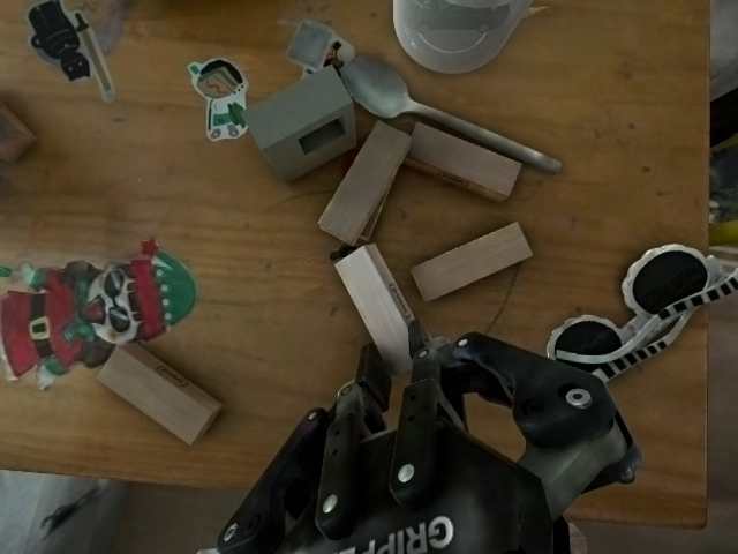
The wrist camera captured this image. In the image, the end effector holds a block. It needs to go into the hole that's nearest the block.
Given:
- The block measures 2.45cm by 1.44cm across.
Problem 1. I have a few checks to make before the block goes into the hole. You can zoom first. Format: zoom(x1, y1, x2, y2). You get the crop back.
zoom(110, 70, 510, 470)
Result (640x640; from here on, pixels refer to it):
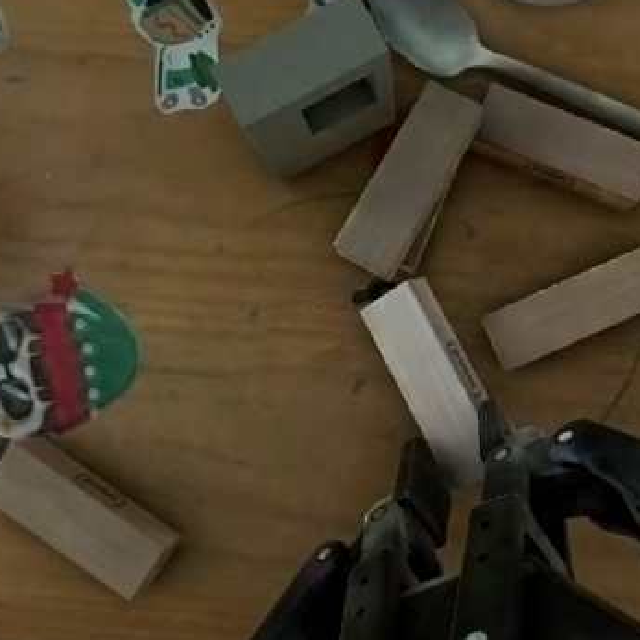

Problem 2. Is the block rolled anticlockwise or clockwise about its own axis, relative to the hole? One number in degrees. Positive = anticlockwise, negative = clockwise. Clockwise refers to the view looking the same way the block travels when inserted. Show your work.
Across its leading end, its midline runs from (369, 308) to (415, 278)
Matched to the hole, that would run from (363, 308) to (420, 279)
So it's rolled about 31° anticlockwise
Answer: 31

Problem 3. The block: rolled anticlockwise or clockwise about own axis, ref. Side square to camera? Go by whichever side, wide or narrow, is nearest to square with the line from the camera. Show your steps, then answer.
Across its leading end, its midline runs from (369, 308) to (415, 278)
Square to the camera, that would run from (363, 308) to (420, 278)
So it's rolled about 30° anticlockwise
Answer: anticlockwise

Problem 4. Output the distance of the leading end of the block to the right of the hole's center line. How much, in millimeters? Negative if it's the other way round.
-18.0

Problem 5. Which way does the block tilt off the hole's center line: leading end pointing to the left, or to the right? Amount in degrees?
1° right

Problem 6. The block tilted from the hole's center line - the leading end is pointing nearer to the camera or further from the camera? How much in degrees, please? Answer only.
1° further

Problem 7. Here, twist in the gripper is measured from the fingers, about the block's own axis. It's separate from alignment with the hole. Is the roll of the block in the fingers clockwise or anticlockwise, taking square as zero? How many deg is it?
15° anticlockwise

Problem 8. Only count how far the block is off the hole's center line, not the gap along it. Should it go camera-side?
Yes.

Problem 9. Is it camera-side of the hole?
No.

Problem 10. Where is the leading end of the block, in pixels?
(391, 293)

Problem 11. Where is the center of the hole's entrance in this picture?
(341, 105)

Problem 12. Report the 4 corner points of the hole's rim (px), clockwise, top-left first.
(300, 110), (374, 71), (378, 100), (312, 135)

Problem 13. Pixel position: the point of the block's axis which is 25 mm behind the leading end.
(422, 352)

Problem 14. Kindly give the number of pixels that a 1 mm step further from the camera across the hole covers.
1.4

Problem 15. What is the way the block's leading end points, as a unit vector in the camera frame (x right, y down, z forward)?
[-0.47, -0.88, 0.08]

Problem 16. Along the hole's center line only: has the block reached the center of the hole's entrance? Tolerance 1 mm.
no

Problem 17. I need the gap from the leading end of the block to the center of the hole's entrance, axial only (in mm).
71.5

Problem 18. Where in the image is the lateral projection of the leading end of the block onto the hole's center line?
(432, 269)

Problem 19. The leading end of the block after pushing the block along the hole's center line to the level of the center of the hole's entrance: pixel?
(304, 133)
